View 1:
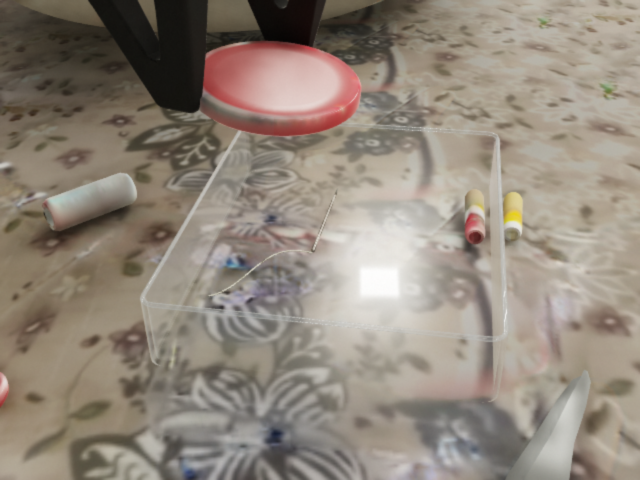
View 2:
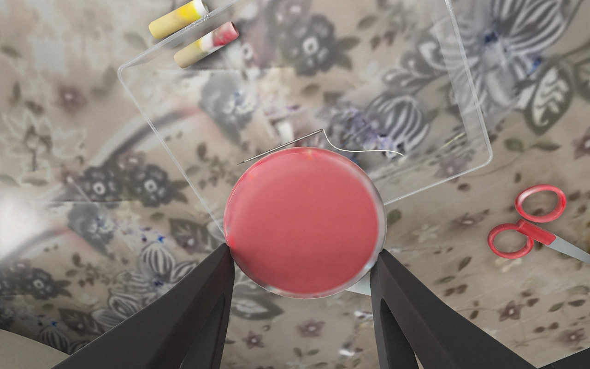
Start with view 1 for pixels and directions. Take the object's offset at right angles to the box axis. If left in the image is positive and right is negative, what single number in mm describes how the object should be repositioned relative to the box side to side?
-20 mm
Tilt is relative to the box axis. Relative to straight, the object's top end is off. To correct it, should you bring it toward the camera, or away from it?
away
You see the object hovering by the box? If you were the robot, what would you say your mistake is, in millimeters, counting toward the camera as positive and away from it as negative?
-17 mm
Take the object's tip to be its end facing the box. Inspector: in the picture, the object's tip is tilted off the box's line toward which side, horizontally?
Left
